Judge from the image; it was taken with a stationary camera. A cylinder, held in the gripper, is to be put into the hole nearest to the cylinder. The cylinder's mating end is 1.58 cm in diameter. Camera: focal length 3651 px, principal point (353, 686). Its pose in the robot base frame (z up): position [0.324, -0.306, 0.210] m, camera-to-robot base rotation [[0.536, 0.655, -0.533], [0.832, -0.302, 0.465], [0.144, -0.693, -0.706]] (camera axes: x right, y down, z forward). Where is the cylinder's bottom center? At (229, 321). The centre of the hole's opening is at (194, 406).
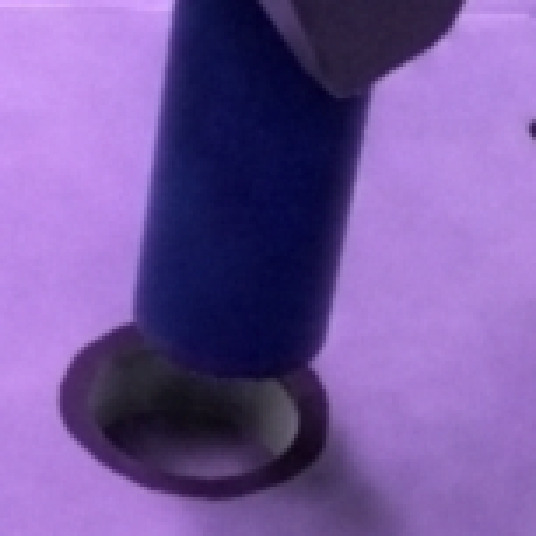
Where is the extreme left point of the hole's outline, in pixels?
(89, 389)
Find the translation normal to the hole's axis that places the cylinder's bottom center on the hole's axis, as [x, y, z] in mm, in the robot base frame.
[0.6, -2.6, 0.0]
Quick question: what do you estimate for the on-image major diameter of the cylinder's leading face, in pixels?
197 px
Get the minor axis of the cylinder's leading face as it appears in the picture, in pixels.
124 px
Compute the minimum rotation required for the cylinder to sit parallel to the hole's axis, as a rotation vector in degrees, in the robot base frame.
[1, 0, 0]
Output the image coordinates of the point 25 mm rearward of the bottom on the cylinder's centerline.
(271, 64)
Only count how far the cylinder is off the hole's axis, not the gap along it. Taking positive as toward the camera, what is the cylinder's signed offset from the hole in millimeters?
-2.0 mm
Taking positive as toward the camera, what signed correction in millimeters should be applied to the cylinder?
+2.0 mm
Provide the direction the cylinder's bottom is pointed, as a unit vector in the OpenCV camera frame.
[-0.15, 0.70, 0.70]
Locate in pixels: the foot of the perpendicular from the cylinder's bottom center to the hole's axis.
(205, 334)
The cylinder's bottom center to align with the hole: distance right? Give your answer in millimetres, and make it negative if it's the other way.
-1.7
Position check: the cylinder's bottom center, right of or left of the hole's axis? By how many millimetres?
Right, 1.7 mm
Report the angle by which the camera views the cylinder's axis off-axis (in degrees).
51.2 deg
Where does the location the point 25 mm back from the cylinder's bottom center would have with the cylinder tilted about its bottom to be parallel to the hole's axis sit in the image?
(269, 66)
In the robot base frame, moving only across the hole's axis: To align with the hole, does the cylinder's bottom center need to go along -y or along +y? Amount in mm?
-y, 2.6 mm
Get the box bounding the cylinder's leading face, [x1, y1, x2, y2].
[131, 258, 327, 385]
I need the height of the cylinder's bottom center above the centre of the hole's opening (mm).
7.7 mm
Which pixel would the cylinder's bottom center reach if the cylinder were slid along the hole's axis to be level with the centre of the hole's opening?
(218, 393)
